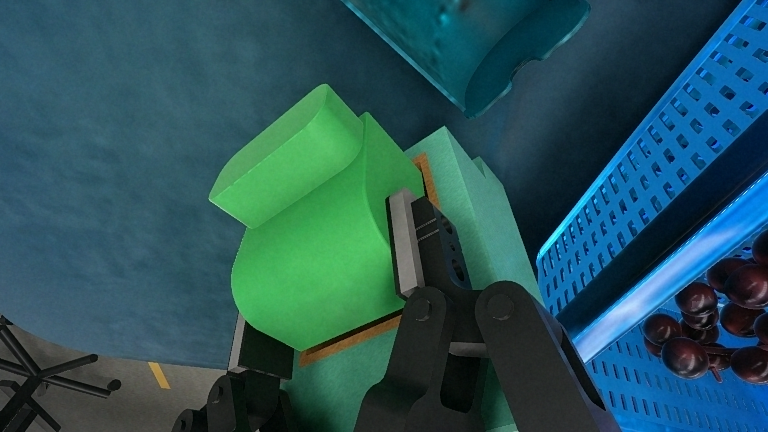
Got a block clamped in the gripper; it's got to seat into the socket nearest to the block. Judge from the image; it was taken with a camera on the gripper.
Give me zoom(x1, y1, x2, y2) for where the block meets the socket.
zoom(210, 0, 610, 400)
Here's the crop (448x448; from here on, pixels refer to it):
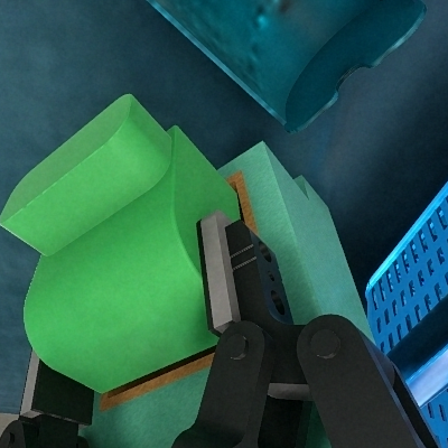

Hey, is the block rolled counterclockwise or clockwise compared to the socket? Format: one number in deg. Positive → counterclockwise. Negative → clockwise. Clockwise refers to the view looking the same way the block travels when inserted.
-1

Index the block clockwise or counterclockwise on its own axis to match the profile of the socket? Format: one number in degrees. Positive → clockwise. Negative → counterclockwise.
-1

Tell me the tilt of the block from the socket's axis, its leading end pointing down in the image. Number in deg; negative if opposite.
+4

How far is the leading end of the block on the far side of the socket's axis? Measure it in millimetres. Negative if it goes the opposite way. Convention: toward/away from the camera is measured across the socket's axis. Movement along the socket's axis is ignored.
-5.4

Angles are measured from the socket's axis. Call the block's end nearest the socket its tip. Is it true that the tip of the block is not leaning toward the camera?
No

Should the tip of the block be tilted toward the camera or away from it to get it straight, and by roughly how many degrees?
Away from the camera, 5°

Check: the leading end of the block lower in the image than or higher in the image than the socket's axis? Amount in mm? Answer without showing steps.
Lower, 1.5 mm

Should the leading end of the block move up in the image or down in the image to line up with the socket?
Up
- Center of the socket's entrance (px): (174, 283)
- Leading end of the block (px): (173, 287)
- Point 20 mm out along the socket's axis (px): (139, 259)
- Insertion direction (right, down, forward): [0.60, 0.49, 0.63]
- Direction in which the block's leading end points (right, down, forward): [0.61, 0.57, 0.55]
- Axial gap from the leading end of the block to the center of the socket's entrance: 4.3 mm
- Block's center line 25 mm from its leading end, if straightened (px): (125, 254)
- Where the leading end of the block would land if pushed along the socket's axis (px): (180, 291)
